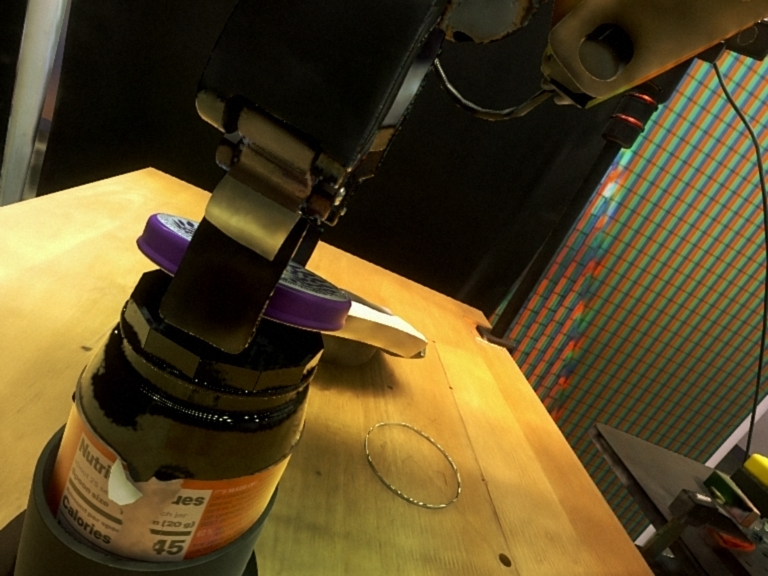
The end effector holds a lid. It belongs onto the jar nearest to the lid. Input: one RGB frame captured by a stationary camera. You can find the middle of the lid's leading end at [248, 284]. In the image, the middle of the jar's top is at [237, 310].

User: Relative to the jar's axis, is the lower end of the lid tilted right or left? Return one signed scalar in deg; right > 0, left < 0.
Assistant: -3

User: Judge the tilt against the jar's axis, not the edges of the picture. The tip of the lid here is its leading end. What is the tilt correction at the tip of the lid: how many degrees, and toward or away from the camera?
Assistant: 13° away from the camera

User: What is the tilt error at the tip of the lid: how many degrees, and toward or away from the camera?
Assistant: 13° toward the camera

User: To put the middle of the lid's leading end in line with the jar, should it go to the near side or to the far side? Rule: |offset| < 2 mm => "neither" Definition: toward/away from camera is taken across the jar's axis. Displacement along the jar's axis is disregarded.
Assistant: near side

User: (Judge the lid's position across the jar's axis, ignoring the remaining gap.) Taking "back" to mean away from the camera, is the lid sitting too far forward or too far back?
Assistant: too far back
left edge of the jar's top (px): [138, 276]
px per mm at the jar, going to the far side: 1.5
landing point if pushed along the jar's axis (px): [238, 307]
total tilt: 14°
